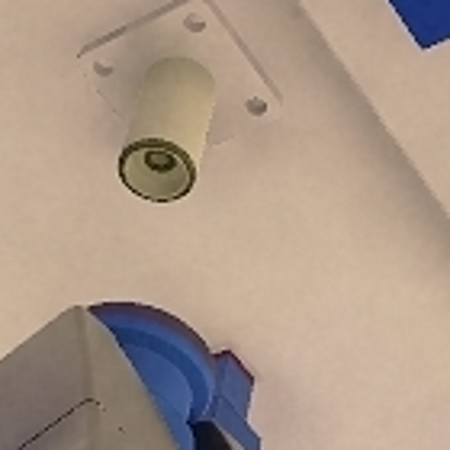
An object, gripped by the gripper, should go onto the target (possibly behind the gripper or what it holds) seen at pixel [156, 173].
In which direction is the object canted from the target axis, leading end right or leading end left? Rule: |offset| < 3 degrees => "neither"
neither

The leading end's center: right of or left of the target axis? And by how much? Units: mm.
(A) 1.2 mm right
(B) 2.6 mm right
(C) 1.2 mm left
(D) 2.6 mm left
B

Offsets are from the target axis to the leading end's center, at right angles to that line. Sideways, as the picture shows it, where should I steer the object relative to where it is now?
Further left

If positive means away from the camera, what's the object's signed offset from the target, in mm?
-6.9 mm

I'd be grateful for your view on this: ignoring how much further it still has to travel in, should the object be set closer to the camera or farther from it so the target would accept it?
farther
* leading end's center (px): (137, 355)
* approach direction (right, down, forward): [0.18, -0.71, 0.69]
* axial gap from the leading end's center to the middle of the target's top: 31.8 mm
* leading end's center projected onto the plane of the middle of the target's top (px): (193, 130)
